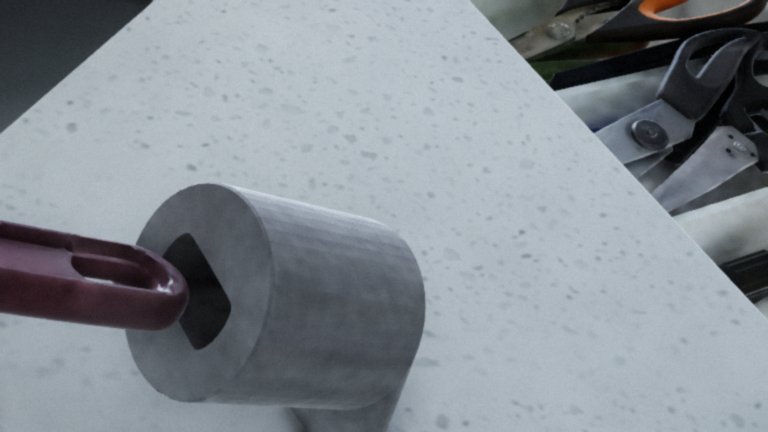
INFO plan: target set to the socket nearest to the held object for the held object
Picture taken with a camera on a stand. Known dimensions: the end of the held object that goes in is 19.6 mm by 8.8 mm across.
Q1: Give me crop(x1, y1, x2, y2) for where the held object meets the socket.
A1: crop(20, 162, 290, 432)
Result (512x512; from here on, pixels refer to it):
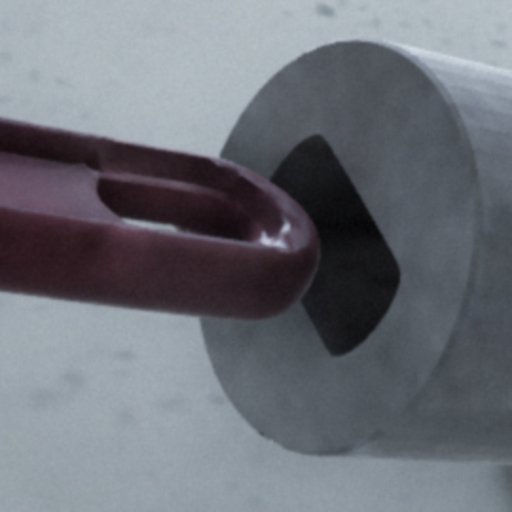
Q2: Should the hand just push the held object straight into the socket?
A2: Not yet. Roll the held object 8° clockwise, as seen from its rear end. Then slide it straight in.
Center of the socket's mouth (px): [326, 243]
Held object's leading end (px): [299, 251]
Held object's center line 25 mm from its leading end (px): [91, 217]
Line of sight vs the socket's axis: 49°
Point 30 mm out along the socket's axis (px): [77, 207]
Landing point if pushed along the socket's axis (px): [317, 253]
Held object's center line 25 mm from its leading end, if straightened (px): [91, 222]
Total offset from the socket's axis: 1.7 mm
